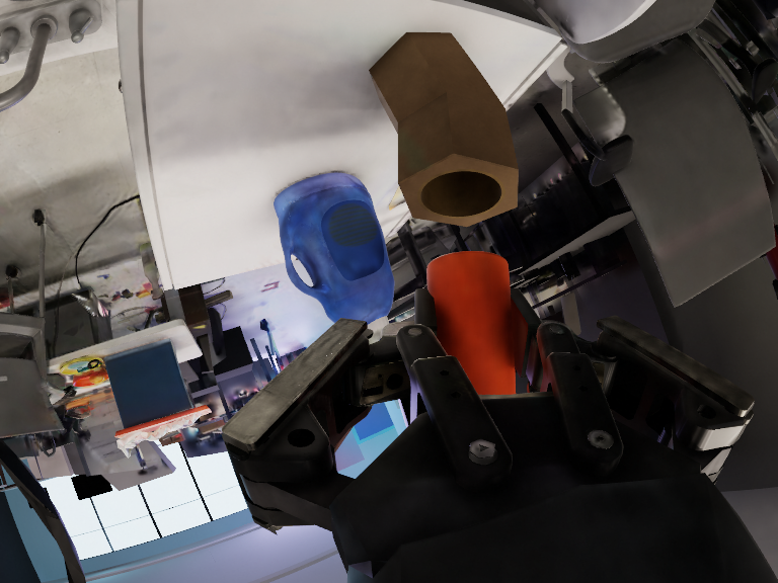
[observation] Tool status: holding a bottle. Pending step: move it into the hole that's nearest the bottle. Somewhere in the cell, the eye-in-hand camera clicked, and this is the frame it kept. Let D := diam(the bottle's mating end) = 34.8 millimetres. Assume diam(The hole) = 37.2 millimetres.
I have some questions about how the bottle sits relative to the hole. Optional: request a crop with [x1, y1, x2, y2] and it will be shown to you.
[270, 90, 600, 420]
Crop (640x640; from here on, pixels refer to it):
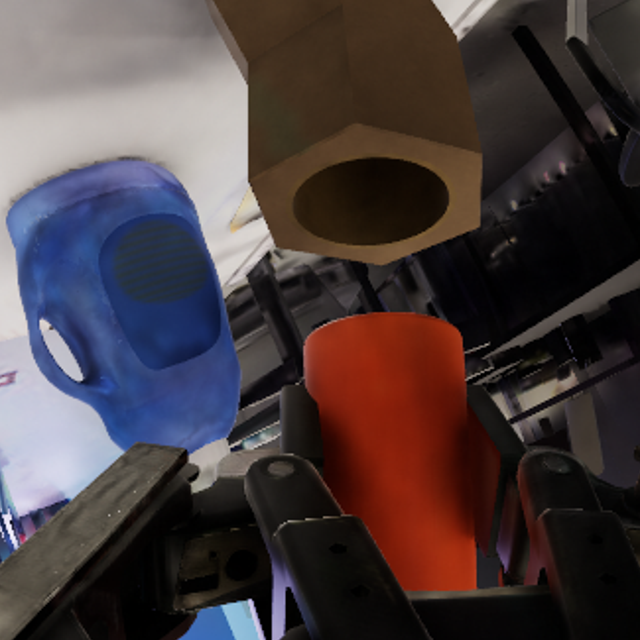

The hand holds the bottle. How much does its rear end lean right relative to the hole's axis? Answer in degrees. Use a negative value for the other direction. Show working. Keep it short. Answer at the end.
Leading end at [382, 339]
30 mm back along its center line: [389, 474]
If it were straight, that would be at [390, 472]
The difference has a component of 1.7 px left
At about 4.81 px/mm, that's 1.7 / 4.81 = 0.4 mm
Its rear end leans asin(0.4 / 30) = 1° that way, so its leading end points right
=> -1

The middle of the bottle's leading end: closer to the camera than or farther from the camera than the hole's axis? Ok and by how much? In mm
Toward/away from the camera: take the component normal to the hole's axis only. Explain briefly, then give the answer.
Leading end at [382, 339], hole at [371, 205]
Gap along the axis ≈ 33.6 mm
Pushed straight in, it lands at [372, 210]
Its miss has a component of 5.4 px farther from the camera
Scale that way ≈ 2.31 px/mm
Offset = 5.4 / 2.31 = 2.3 mm
=> Farther, 2.3 mm

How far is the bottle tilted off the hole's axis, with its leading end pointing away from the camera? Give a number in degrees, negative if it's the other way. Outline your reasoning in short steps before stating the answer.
If it were straight, the bottle would be seen about 66° from end-on
It's seen about 70° from end-on
Its rear end leans 70 - 66 = 4° farther from the camera, so its leading end points closer to the camera
=> -4
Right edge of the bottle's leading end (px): [461, 334]
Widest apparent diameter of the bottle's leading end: 157 px
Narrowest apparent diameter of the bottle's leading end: 53 px
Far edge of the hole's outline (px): [374, 245]
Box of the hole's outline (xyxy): [292, 157, 449, 245]
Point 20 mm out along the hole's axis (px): [377, 279]
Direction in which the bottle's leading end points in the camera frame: [0.01, -0.96, 0.28]
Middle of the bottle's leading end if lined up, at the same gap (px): [381, 334]
